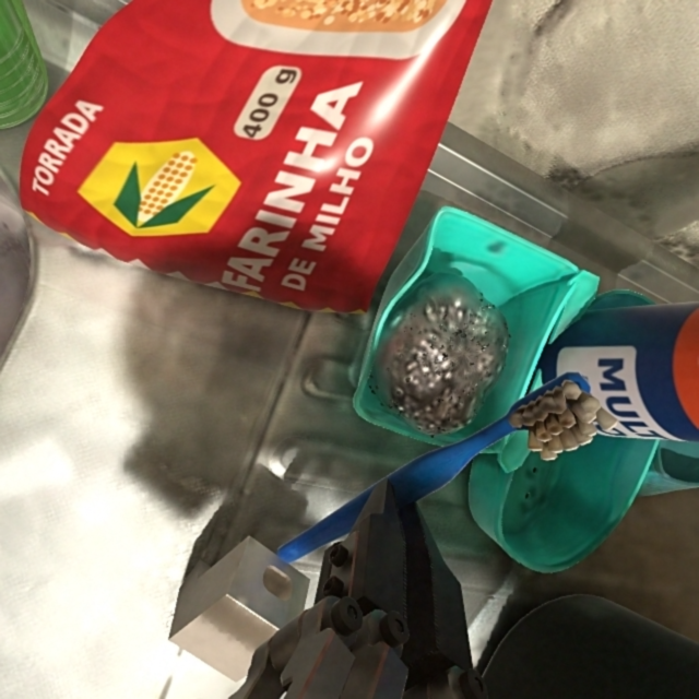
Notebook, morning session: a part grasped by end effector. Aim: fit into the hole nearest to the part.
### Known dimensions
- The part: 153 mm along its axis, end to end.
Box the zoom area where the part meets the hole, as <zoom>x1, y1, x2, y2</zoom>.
<zoom>220, 480, 340, 600</zoom>
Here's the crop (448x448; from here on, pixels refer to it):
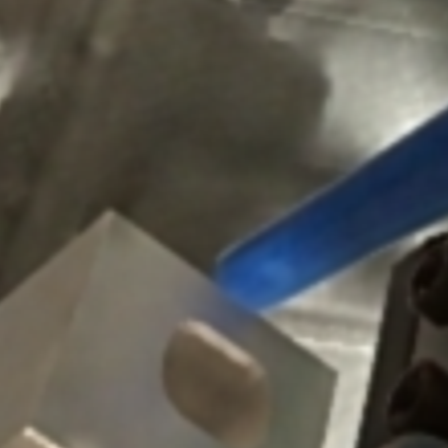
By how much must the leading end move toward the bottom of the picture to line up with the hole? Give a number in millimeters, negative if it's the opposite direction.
7.6
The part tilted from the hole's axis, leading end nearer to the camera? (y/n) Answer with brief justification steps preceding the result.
Leading end at (238, 285)
30 mm back along its center line: (380, 203)
If it were straight, that would be at (398, 161)
The difference has a component of 32.7 px nearer to the camera
At about 5.62 px/mm, that's 32.7 / 5.62 = 5.8 mm
Its back end leans asin(5.8 / 30) = 11° that way, so its leading end points further from the camera
So: No
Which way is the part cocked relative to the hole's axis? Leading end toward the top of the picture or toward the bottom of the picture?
Up
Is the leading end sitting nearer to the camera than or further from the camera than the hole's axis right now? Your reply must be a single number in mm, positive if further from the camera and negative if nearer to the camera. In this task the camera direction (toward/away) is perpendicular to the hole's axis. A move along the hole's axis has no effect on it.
10.1
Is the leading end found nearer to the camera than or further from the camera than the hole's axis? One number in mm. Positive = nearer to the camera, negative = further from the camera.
-10.1
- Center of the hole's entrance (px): (218, 385)
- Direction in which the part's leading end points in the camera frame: [-0.61, 0.57, 0.55]
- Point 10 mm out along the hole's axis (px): (271, 345)
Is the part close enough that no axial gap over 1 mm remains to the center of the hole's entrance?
Yes
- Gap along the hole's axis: 0.6 mm
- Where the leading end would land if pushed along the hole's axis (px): (235, 288)
